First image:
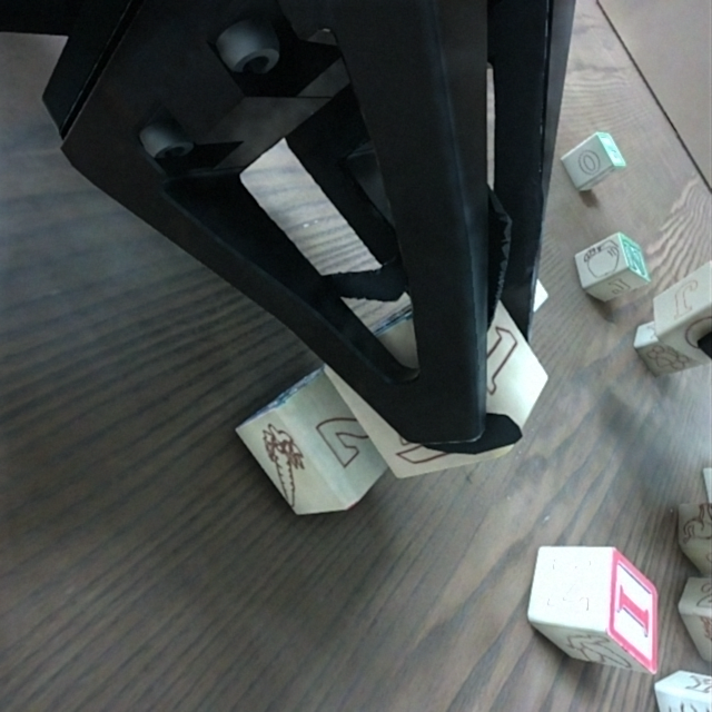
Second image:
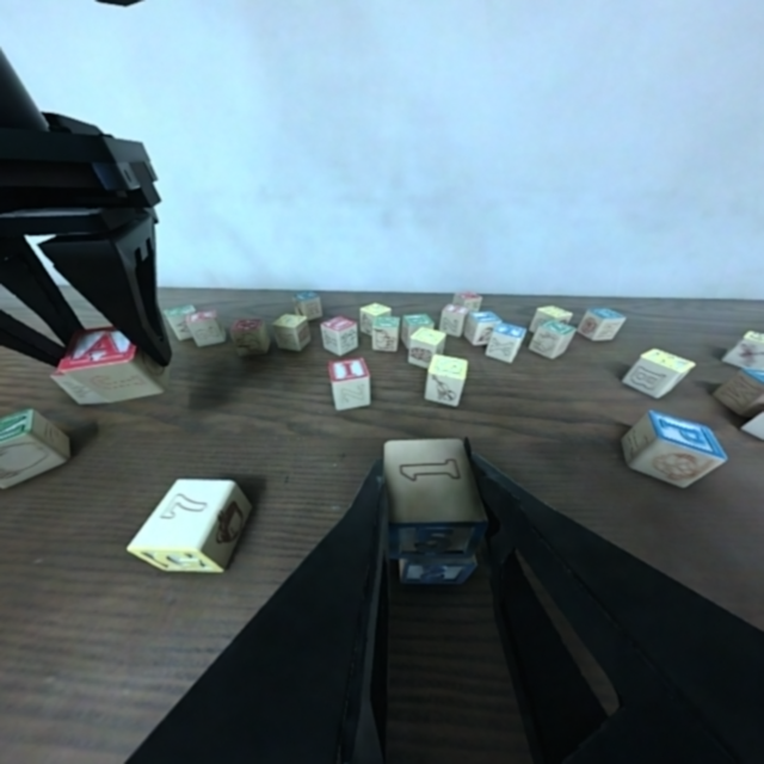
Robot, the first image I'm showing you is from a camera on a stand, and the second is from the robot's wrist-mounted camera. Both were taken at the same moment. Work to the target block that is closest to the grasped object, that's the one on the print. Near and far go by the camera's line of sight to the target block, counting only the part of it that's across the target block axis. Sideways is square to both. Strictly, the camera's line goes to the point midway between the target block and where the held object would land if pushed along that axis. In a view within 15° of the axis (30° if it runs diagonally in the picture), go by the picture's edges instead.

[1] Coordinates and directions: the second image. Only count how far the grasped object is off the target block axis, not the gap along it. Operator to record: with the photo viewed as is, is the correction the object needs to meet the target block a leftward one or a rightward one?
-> Rightward
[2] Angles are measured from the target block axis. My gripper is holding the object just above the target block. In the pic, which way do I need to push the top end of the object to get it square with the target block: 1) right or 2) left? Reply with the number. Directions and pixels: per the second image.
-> 1
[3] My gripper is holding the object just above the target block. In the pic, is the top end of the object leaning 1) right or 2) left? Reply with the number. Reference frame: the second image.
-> 2
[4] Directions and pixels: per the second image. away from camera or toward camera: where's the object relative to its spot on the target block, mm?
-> toward camera, 4.4 mm
